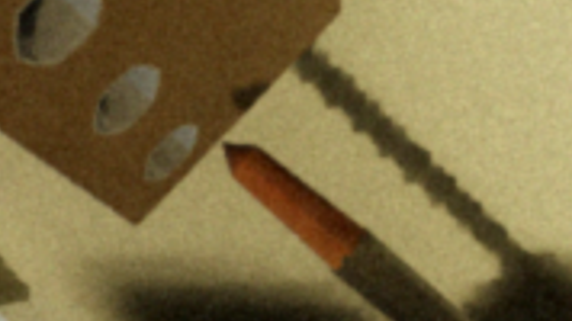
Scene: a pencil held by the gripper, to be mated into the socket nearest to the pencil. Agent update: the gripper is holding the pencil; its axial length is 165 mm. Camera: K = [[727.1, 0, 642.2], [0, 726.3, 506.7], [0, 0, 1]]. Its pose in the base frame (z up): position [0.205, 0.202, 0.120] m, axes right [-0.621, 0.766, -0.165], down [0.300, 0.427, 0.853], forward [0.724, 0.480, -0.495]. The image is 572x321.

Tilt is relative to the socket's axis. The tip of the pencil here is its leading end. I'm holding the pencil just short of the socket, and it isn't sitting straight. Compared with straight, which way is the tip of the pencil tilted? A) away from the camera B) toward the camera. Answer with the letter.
B

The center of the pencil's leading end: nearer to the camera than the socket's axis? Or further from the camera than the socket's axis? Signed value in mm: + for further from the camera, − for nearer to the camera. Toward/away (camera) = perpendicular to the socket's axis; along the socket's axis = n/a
3.8

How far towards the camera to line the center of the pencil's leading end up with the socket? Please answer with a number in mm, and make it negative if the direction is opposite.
3.8

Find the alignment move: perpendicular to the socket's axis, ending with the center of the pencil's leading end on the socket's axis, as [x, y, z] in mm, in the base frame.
[-0.8, -1.2, 5.0]

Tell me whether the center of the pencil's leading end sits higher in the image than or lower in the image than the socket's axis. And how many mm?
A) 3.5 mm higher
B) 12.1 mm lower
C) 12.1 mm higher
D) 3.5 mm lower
A

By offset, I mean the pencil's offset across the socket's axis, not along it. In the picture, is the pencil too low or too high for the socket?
It's too high in the picture.

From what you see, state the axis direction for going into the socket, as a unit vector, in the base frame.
[0.00, -0.97, -0.24]
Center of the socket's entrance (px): (127, 100)
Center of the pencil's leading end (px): (221, 141)
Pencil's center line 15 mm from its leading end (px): (328, 232)
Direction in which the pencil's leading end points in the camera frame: [-0.64, -0.54, -0.55]
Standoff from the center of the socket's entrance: 8.1 mm
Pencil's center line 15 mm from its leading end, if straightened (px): (325, 232)
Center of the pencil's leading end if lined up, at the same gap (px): (193, 156)
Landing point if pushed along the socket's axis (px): (159, 88)
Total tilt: 13°
